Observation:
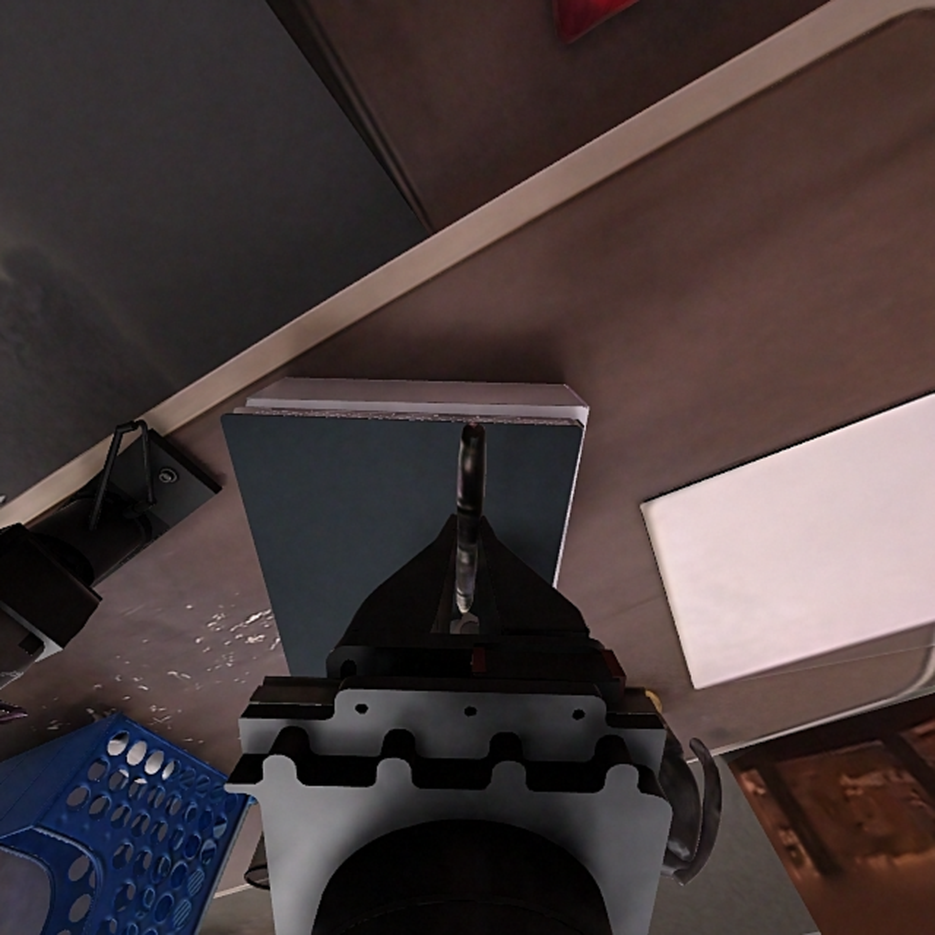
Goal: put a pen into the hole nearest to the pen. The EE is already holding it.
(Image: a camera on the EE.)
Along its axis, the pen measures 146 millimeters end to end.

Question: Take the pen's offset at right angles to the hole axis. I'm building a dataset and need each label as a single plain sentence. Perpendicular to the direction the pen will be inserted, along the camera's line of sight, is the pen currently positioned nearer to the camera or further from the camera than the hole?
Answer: It is positioned nearer to the camera.
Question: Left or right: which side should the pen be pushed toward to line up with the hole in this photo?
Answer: right
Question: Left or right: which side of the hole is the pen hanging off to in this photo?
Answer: left
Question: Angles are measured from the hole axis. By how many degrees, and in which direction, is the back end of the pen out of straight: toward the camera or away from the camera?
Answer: 5°, toward the camera
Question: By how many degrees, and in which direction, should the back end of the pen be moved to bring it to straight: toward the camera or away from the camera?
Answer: 5°, away from the camera
